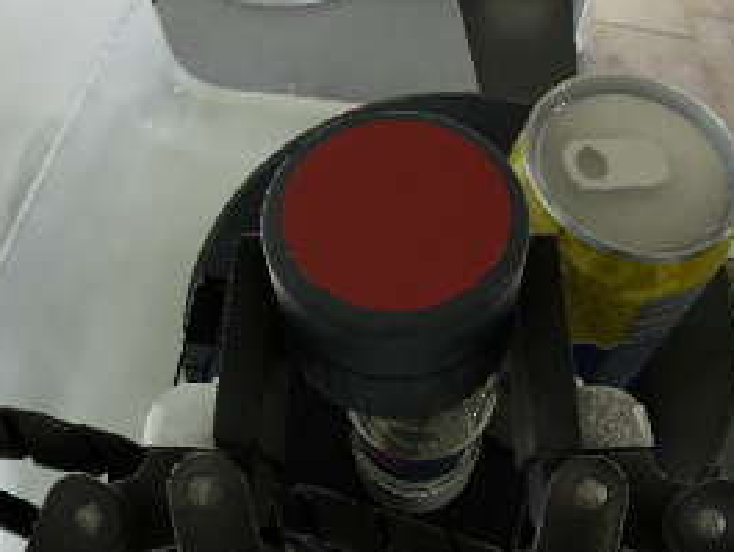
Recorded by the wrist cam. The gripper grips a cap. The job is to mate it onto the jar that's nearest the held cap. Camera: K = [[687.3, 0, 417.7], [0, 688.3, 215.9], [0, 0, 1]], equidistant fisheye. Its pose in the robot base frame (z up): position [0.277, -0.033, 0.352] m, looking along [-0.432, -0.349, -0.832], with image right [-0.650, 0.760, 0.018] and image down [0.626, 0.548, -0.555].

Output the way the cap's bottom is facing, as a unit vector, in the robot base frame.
[0.00, 0.01, -1.00]
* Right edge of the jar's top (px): (488, 367)
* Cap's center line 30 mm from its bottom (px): (395, 221)
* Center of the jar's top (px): (421, 366)

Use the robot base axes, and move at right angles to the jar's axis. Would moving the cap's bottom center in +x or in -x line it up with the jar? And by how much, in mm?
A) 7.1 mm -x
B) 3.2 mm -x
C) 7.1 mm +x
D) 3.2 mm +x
A
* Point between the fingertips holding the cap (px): (397, 251)
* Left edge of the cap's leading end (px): (282, 305)

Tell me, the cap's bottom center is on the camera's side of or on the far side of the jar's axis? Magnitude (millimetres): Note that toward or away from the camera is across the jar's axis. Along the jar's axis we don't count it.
Camera's side, 4.9 mm

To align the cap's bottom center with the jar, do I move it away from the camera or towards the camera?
Away

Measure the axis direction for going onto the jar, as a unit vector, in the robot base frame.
[0.00, 0.00, -1.00]
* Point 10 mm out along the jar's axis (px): (422, 350)
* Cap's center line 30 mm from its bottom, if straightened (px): (396, 222)
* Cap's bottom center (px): (398, 309)
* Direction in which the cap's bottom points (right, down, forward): [-0.01, 0.56, 0.83]
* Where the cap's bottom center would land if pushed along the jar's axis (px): (399, 384)
